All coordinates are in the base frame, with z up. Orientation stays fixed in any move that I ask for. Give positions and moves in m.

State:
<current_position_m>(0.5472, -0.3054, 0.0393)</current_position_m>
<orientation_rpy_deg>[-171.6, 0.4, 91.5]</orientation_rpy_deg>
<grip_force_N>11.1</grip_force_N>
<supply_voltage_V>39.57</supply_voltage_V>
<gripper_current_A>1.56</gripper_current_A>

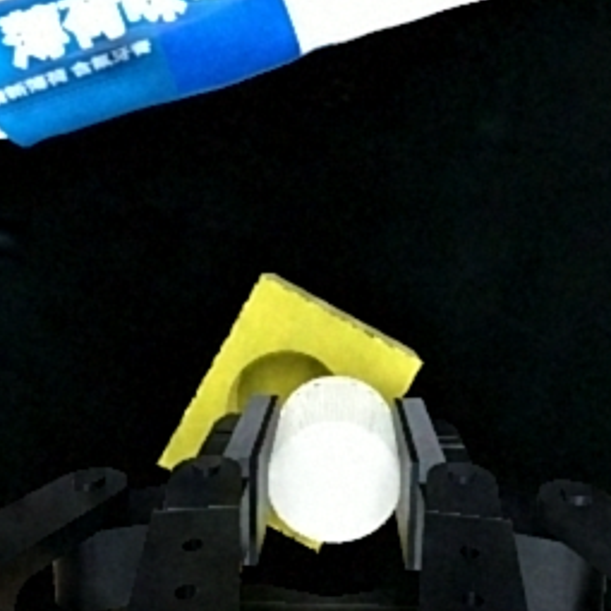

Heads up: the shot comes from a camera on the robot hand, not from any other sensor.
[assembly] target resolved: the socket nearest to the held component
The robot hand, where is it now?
(0.5472, -0.3054, 0.0393)
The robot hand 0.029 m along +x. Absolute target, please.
(0.5762, -0.3054, 0.0393)
